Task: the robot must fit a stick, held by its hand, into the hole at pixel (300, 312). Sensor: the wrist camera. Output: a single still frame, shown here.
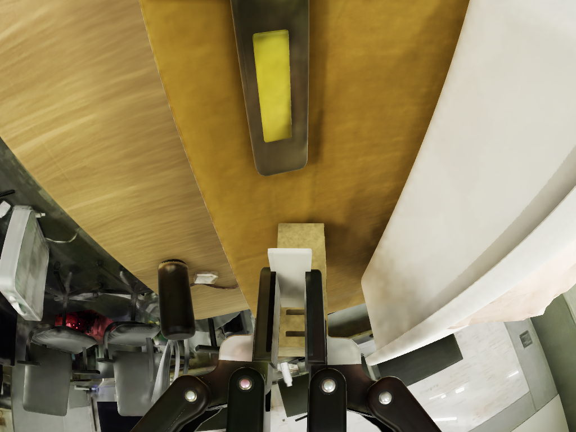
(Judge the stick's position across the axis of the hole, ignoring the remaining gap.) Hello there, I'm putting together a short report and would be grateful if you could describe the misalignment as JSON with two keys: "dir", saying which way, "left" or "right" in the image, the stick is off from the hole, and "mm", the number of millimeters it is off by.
{"dir": "left", "mm": 3.8}
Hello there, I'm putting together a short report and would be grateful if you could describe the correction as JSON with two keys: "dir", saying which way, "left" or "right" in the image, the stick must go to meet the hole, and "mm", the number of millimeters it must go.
{"dir": "right", "mm": 3.8}
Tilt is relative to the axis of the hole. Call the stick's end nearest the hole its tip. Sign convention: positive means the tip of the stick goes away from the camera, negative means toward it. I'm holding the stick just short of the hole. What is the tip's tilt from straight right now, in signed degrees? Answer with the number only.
-3
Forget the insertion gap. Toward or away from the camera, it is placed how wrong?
Too much toward the camera
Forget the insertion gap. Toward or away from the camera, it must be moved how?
Away from the camera
